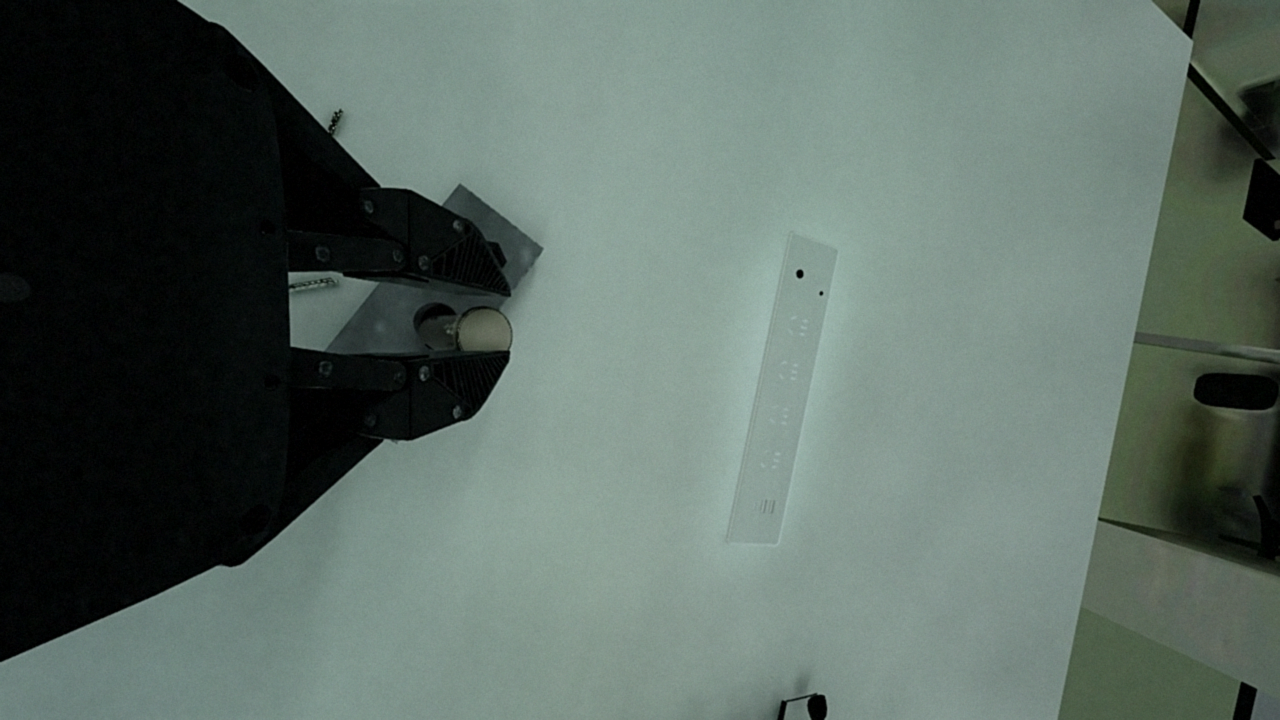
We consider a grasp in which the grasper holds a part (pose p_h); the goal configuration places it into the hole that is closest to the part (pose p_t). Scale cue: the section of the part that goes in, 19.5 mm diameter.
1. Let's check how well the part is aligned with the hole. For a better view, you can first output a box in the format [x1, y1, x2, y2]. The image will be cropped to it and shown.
[290, 250, 480, 440]
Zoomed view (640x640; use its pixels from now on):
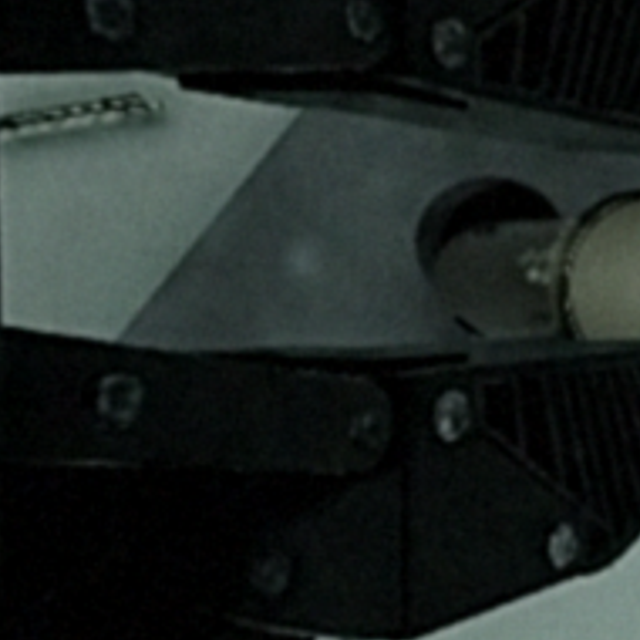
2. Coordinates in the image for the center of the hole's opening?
(493, 246)
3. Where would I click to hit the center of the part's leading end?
(496, 280)
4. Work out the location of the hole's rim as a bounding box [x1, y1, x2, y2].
[415, 177, 568, 314]
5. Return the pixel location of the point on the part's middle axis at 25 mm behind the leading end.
(552, 283)
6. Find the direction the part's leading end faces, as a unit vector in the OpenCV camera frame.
[-0.70, -0.06, 0.71]
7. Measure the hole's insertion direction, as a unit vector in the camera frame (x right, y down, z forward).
[-0.34, -0.07, 0.94]
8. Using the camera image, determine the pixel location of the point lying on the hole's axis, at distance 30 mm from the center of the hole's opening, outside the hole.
(466, 243)
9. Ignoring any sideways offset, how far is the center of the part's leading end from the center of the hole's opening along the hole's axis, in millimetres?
Unclear from nearly end-on: probably 0 to 16 mm. A side view would help.
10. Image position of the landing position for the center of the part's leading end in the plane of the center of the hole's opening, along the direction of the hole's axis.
(503, 279)
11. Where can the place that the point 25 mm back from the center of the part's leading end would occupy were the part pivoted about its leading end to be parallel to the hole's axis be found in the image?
(474, 282)
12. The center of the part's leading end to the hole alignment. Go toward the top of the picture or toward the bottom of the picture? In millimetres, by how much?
up, 5.9 mm
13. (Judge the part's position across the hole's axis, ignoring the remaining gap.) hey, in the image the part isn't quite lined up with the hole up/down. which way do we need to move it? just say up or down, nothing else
up
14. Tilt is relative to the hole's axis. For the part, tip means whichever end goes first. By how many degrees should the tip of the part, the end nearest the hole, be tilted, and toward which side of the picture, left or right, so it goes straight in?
24.7° to the right
